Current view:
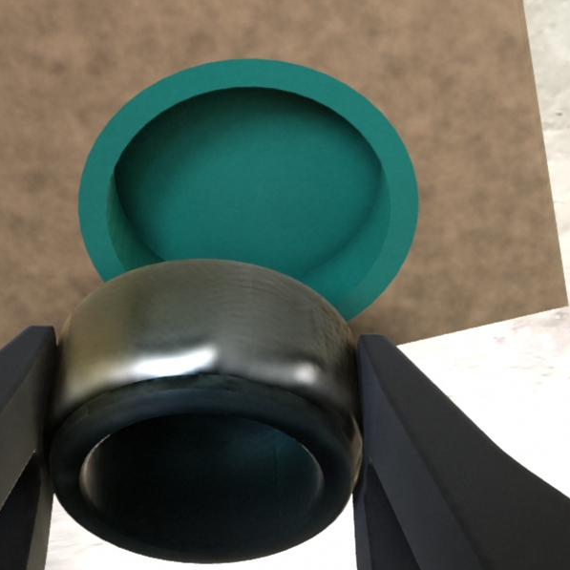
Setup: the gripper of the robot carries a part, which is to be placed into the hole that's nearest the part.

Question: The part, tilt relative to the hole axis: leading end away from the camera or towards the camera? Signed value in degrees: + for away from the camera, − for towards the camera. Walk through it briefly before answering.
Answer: If it were straight, the part would be seen about 40° from end-on
It's seen about 49° from end-on
Its back end leans 49 - 40 = 9° away from the camera, so its leading end points towards the camera
=> -9
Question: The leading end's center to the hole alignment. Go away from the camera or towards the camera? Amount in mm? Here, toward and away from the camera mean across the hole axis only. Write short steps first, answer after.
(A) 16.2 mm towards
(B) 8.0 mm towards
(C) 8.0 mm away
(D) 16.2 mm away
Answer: Leading end at [207, 360], hole at [248, 217]
Gap along the axis ≈ 19.5 mm
Pushed straight in, it lands at [210, 267]
Its miss has a component of 50.2 px away from the camera
Scale that way ≈ 6.31 px/mm
Offset = 50.2 / 6.31 = 8.0 mm
=> B
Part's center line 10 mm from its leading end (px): [204, 428]
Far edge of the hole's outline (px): [245, 329]
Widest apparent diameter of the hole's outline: 285 px
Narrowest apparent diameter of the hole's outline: 242 px
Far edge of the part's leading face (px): [208, 449]
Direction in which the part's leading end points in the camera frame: [0.01, -0.69, 0.73]
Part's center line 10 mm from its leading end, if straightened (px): [205, 418]
